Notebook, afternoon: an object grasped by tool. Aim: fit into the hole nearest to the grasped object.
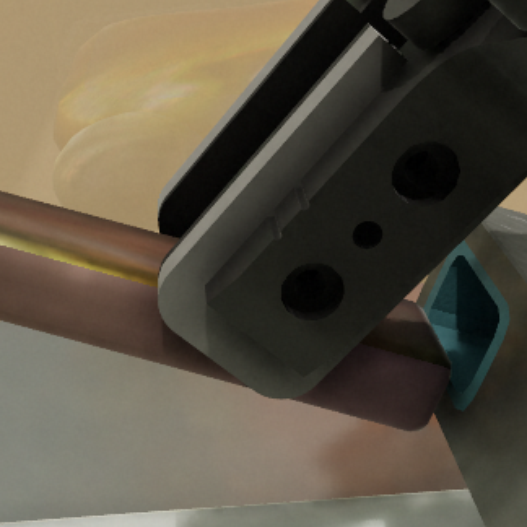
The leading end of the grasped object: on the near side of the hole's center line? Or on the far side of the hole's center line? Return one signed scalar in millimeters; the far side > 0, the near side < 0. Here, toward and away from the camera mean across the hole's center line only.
2.5
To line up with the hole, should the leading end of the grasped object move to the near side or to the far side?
Near side
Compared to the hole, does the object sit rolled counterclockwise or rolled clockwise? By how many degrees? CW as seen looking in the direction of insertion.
0°
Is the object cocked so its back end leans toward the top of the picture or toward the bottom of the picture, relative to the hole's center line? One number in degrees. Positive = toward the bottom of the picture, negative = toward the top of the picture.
0
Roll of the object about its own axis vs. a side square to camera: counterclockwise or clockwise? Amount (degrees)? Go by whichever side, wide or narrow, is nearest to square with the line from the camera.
23° clockwise
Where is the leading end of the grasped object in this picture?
[426, 368]
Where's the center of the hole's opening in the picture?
[460, 321]
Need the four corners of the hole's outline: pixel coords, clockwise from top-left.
[458, 247], [504, 316], [461, 401], [422, 324]
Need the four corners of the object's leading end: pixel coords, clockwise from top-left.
[426, 302], [462, 370], [427, 440], [396, 366]
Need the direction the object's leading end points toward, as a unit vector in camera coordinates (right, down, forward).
[0.96, 0.25, 0.08]
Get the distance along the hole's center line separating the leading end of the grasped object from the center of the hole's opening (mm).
1.4
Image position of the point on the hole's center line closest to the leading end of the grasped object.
[449, 318]
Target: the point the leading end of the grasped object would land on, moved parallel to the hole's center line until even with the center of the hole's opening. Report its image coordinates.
[437, 370]
